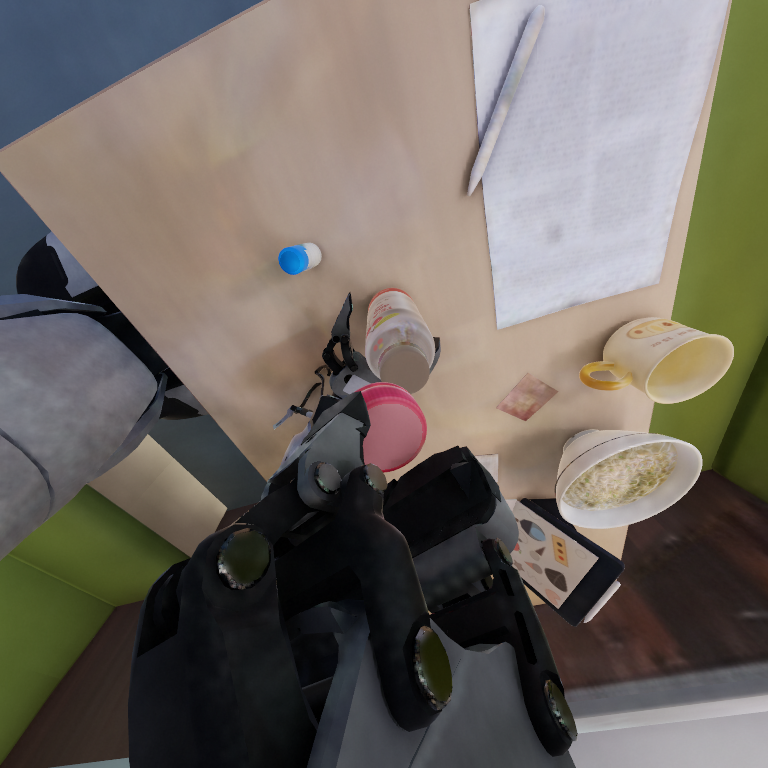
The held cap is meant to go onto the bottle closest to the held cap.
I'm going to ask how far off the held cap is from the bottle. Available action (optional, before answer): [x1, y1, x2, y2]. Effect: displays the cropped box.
[290, 260, 500, 470]
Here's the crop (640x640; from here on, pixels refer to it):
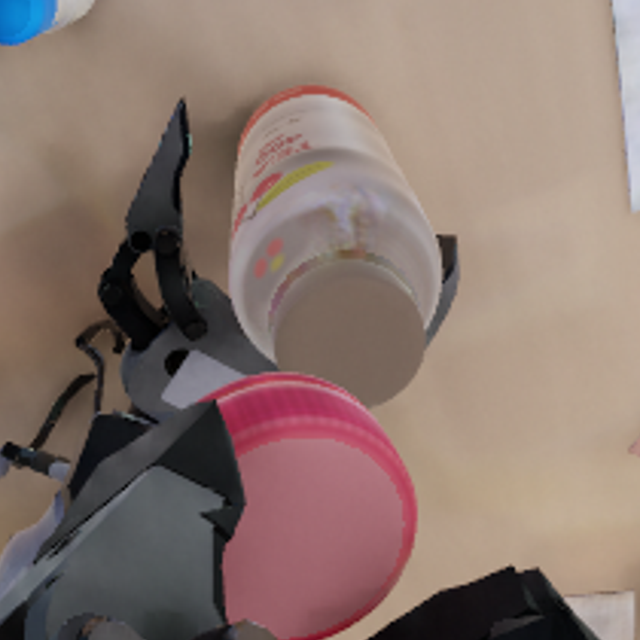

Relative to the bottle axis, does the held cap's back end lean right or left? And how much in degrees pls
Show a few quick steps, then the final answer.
Leading end at (271, 488)
10 mm back along its center line: (284, 517)
If it were straight, that would be at (272, 527)
The difference has a component of 13.4 px right
At about 6.39 px/mm, that's 13.4 / 6.39 = 2.1 mm
Its back end leans asin(2.1 / 10) = 12° that way, so its leading end points left
=> 12° right

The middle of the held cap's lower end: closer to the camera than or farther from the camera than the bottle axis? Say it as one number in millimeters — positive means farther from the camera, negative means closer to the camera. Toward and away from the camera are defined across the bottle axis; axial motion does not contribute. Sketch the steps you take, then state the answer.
Leading end at (271, 488), bottle at (350, 348)
Gap along the axis ≈ 67.0 mm
Pushed straight on, it lands at (267, 314)
Its miss has a component of 44.3 px closer to the camera
Scale that way ≈ 3.67 px/mm
Offset = 44.3 / 3.67 = 12.1 mm
=> -12.1

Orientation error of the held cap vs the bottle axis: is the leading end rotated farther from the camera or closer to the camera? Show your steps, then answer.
Leading end at (271, 488)
10 mm back along its center line: (284, 517)
If it were straight, that would be at (272, 527)
The difference has a component of 7.6 px closer to the camera
At about 4.96 px/mm, that's 7.6 / 4.96 = 1.5 mm
Its back end leans asin(1.5 / 10) = 9° that way, so its leading end points farther from the camera
=> farther

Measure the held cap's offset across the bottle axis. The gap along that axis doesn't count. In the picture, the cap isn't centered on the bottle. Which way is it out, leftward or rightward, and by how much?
Leftward, 18.9 mm

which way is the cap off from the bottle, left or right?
left

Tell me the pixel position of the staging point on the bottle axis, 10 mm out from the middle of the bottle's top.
(354, 368)

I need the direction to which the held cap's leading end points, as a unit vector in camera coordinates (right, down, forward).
[-0.22, -0.33, 0.92]

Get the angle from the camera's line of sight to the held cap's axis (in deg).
30

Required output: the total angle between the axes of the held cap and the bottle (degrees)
15
